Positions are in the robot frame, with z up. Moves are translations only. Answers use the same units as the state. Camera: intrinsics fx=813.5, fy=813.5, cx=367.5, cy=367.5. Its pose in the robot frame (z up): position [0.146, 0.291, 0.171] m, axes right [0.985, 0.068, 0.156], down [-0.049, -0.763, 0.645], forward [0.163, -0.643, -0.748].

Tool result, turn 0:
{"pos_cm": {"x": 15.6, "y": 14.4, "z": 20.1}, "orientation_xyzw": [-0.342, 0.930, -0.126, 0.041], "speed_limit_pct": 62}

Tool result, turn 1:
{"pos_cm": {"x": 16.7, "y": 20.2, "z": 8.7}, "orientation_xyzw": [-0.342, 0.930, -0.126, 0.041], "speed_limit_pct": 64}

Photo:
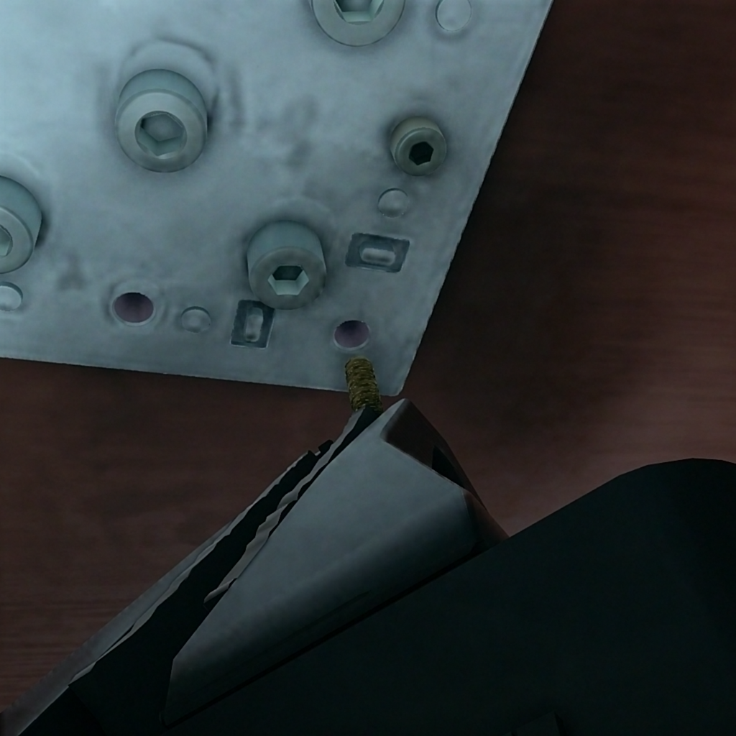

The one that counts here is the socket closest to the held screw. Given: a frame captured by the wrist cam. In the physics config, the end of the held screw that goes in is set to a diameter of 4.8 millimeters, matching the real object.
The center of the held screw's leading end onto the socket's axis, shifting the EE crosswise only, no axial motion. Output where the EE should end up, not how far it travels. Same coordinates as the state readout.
{"x": 16.8, "y": 19.8, "z": 8.7}
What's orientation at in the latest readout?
[-0.342, 0.930, -0.126, 0.041]
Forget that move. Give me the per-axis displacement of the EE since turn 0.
{"x": 1.1, "y": 5.8, "z": -11.4}
